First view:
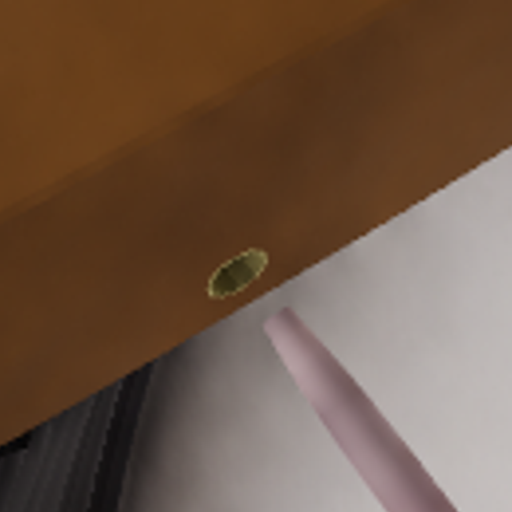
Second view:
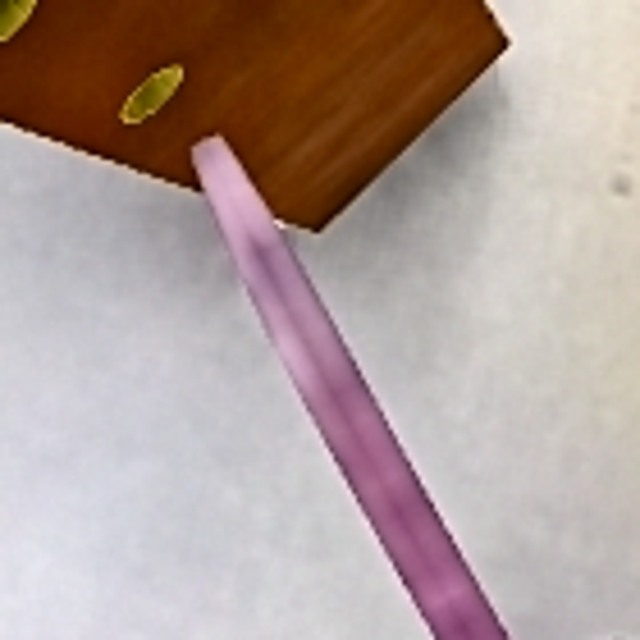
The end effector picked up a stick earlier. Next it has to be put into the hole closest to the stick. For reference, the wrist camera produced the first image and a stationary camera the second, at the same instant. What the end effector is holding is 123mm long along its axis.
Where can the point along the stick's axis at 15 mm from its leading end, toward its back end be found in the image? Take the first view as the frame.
[392, 472]

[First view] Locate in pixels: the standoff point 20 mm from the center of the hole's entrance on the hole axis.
[381, 472]

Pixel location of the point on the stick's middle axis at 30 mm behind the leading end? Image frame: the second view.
[416, 541]

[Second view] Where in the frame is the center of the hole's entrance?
[152, 94]

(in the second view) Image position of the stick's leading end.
[204, 143]

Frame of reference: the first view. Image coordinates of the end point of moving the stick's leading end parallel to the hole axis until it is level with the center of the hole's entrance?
[241, 268]

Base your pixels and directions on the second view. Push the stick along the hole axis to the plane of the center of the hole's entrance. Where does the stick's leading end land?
[158, 91]

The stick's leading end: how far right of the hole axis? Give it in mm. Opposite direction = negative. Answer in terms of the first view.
1

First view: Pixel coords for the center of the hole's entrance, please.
[237, 273]

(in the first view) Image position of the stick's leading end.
[275, 315]

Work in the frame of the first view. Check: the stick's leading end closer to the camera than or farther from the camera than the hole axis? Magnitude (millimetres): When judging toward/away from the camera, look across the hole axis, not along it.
0 mm

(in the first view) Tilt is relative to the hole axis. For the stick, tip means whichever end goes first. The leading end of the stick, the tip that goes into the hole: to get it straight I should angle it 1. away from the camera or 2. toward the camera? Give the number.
1

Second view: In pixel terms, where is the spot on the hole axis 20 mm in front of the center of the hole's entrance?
[348, 310]
